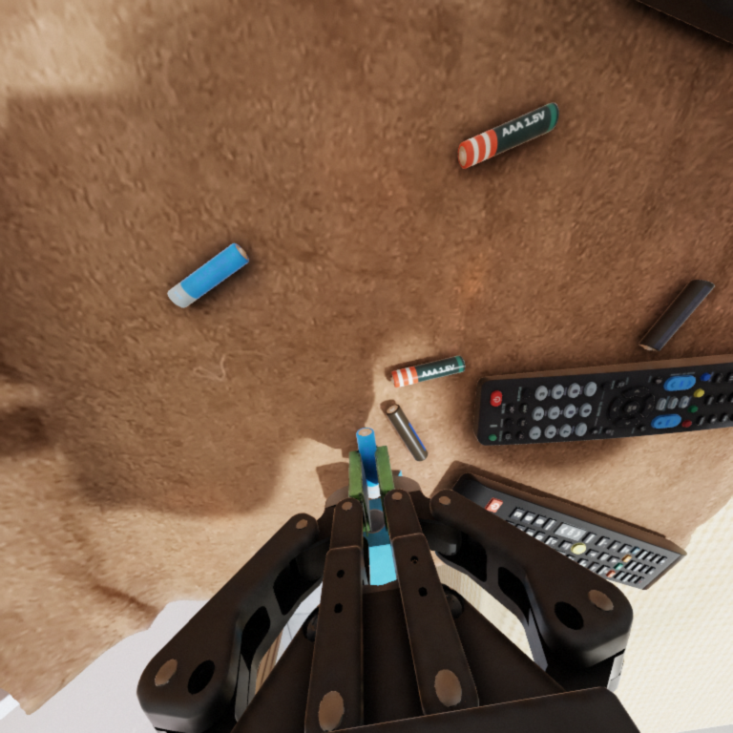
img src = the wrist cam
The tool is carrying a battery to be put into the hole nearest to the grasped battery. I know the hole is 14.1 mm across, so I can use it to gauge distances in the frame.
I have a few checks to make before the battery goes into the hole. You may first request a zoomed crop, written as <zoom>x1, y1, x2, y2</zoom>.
<zoom>310, 430, 440, 560</zoom>
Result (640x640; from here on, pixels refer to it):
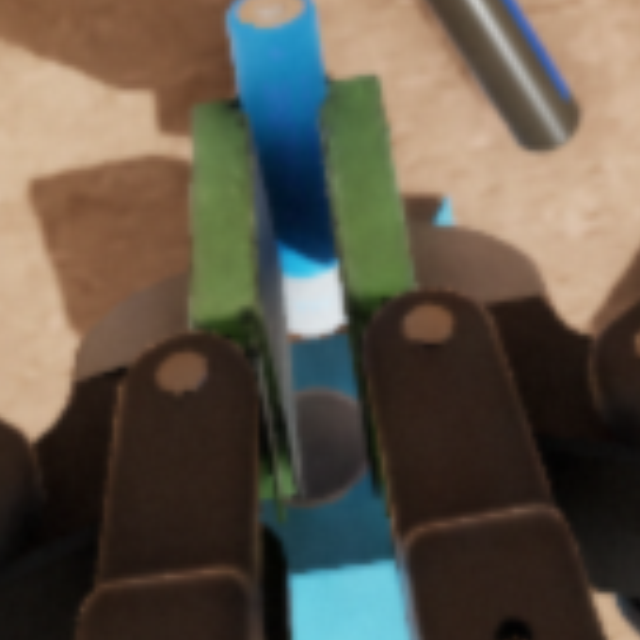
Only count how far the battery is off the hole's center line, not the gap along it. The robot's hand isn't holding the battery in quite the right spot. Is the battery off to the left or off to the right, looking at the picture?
It's off to the right.
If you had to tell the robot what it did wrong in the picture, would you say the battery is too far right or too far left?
I'd say it's too far right.
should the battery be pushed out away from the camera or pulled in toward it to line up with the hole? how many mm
pulled in toward the camera, 10 mm
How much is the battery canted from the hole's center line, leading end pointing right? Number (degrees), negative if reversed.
-3.9
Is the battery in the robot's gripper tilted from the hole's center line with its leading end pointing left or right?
left
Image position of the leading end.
[314, 305]
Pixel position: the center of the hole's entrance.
[311, 444]
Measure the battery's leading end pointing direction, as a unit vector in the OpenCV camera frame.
[0.13, 0.94, 0.30]
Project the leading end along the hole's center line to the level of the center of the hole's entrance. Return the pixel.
[329, 368]
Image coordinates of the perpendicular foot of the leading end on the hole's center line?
[295, 378]
